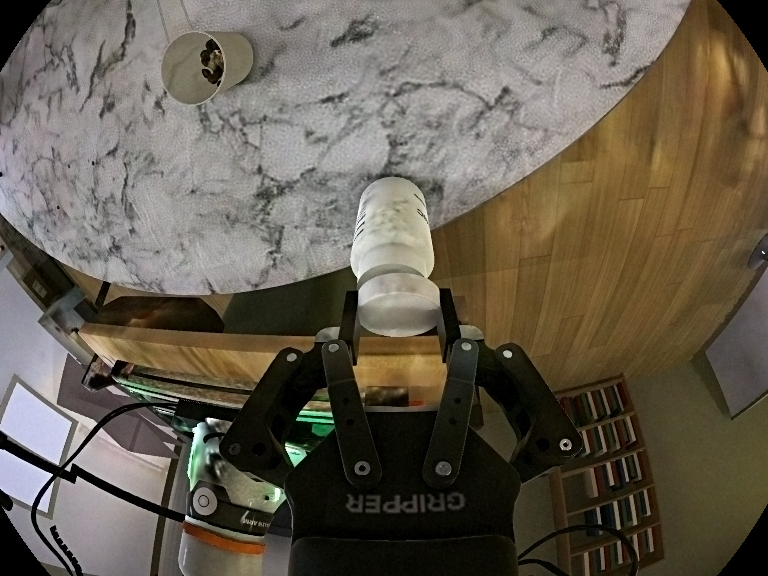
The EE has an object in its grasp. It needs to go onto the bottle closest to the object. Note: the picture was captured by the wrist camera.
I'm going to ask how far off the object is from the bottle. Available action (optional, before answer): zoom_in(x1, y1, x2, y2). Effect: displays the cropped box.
zoom_in(330, 220, 460, 350)
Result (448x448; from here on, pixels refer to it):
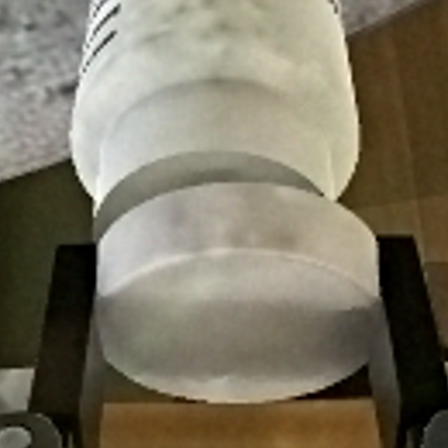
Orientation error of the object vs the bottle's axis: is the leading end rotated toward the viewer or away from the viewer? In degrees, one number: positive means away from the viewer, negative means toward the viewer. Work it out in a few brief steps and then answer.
If it were straight, the object would be seen about 48° from end-on
It's seen about 56° from end-on
Its tail end leans 56 - 48 = 8° away from the viewer, so its leading end points toward the viewer
=> -8
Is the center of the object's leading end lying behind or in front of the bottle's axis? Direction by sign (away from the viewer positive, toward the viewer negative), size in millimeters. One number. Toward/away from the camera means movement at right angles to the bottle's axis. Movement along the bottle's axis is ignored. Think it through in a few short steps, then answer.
Leading end at (237, 270), bottle at (215, 242)
Gap along the axis ≈ 4.0 mm
Pushed straight on, it lands at (237, 252)
Its miss has a component of 10.3 px away from the viewer
Scale that way ≈ 4.13 px/mm
Offset = 10.3 / 4.13 = 2.5 mm
=> +2.5
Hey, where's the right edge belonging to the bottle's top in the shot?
(340, 241)
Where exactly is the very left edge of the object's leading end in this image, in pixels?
(94, 270)
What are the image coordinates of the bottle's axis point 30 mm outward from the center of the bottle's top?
(215, 392)
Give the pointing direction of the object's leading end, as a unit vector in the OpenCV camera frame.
[0.02, -0.81, 0.59]
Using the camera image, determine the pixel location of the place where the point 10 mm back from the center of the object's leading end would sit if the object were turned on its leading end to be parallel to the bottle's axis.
(238, 318)
